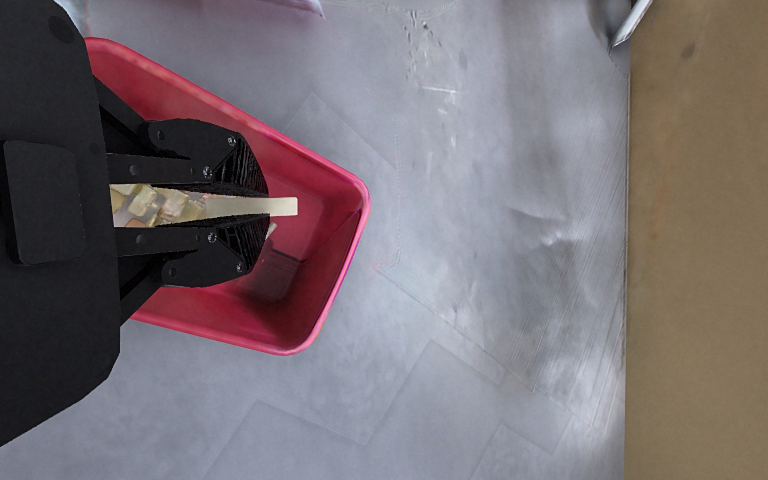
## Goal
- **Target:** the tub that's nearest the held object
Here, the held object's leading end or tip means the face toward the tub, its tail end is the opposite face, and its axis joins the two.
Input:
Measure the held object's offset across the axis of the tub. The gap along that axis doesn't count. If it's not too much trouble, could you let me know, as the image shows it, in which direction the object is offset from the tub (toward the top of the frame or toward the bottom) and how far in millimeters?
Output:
Toward the top of the frame, 7.8 mm
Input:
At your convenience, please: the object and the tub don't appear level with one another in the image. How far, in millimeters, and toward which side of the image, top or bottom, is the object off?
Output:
Toward the top, 7.8 mm
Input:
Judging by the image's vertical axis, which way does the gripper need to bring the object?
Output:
Down
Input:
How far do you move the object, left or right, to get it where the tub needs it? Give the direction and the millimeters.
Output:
24.5 mm left
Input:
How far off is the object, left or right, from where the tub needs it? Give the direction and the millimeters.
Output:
24.5 mm right
